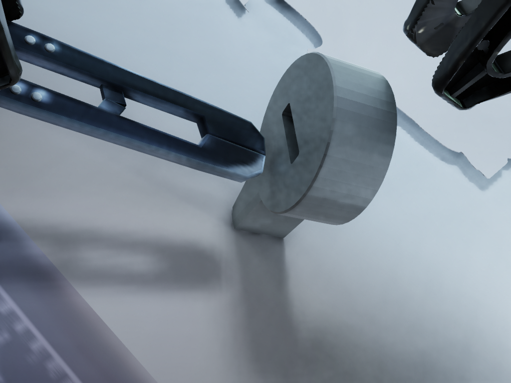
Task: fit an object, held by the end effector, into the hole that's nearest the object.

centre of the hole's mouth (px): (290, 132)
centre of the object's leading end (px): (262, 157)
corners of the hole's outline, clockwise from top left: (289, 101), (299, 153), (291, 165), (281, 113)
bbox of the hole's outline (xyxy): [281, 101, 299, 165]
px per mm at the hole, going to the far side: 1.4
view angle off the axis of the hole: 65 degrees
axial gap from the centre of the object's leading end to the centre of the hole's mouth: 0.34 cm
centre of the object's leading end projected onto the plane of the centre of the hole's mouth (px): (272, 160)

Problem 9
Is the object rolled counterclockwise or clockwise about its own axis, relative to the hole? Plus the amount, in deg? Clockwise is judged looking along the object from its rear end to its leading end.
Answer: 15 degrees clockwise

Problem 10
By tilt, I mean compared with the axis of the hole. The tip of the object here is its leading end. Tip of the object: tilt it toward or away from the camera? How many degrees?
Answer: Toward, 5°

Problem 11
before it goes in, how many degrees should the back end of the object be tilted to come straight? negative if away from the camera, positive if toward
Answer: -5°

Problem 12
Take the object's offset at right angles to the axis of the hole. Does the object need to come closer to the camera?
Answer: Yes.

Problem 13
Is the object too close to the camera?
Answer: No.

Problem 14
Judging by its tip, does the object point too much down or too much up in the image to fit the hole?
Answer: down

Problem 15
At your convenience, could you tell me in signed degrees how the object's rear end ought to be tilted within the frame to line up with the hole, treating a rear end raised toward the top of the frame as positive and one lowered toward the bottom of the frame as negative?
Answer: -6°
